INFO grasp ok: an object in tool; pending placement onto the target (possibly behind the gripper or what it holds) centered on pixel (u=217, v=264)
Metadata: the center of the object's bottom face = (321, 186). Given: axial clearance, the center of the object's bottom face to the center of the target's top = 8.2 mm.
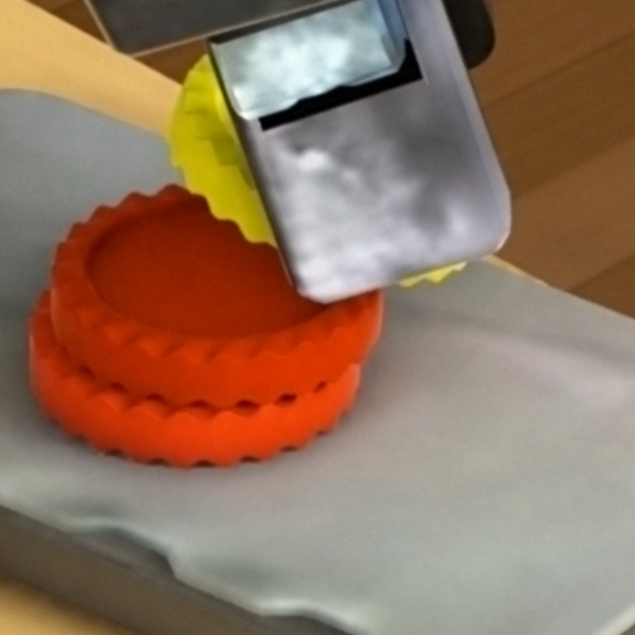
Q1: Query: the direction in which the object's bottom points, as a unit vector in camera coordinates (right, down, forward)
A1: [-0.37, 0.80, 0.48]

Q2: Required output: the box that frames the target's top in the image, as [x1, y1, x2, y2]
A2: [52, 178, 382, 353]

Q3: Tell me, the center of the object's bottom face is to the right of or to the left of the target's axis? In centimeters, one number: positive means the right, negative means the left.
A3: 0.98

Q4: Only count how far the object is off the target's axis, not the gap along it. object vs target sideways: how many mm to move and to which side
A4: 9.8 mm, left

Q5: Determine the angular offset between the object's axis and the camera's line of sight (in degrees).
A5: 61

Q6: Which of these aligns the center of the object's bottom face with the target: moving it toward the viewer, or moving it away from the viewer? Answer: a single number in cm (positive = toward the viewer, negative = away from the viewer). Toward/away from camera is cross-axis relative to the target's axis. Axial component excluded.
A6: 0.13

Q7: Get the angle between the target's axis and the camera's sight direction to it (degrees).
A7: 58

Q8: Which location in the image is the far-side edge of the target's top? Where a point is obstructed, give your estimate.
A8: (220, 178)

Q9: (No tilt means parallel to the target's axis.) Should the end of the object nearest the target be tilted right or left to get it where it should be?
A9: right

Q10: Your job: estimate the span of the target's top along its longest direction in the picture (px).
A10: 330

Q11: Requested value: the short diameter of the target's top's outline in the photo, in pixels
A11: 175

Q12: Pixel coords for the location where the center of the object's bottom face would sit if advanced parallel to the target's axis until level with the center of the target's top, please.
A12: (319, 259)

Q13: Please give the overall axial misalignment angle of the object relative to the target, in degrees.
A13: 19
